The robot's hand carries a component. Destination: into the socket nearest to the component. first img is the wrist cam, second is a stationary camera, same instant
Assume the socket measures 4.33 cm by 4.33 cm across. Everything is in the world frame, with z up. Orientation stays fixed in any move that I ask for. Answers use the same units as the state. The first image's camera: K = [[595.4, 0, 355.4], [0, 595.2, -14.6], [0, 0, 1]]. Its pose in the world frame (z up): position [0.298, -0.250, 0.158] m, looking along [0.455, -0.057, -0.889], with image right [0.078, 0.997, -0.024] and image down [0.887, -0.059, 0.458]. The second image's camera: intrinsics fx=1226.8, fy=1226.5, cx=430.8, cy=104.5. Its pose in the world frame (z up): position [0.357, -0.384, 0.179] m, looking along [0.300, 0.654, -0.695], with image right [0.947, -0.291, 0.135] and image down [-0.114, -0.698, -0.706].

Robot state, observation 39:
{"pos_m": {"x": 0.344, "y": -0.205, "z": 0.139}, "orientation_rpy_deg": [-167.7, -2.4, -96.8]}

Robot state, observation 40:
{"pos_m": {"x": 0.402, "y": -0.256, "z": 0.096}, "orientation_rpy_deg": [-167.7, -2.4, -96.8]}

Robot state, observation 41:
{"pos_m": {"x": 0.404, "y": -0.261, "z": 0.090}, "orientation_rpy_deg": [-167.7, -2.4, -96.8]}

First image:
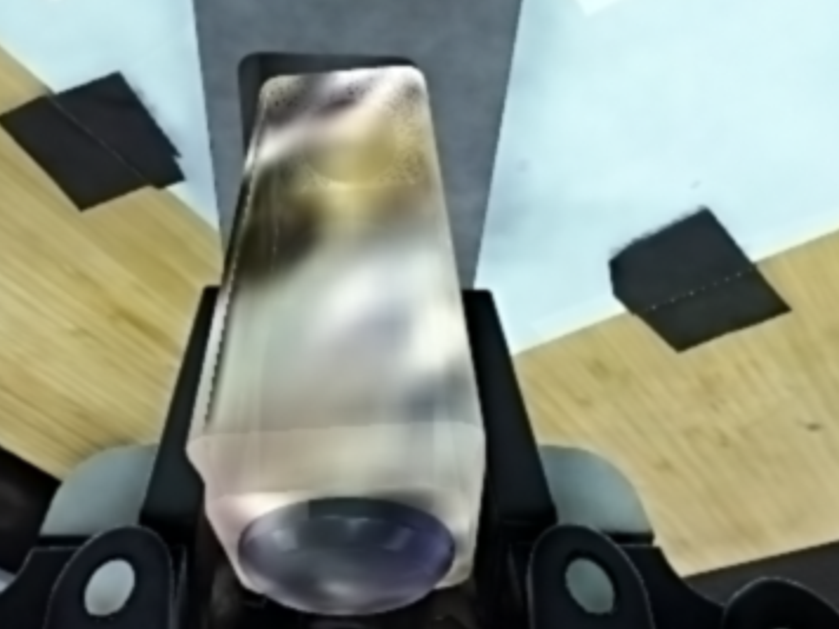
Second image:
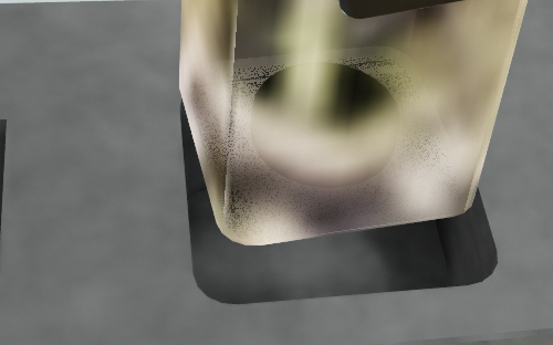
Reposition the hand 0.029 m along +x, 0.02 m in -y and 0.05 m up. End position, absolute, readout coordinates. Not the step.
{"x": 0.433, "y": -0.281, "z": 0.140}

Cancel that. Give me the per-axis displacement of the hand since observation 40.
{"x": 0.002, "y": -0.005, "z": -0.006}

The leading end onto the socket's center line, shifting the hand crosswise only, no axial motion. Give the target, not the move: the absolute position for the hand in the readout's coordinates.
{"x": 0.405, "y": -0.266, "z": 0.090}
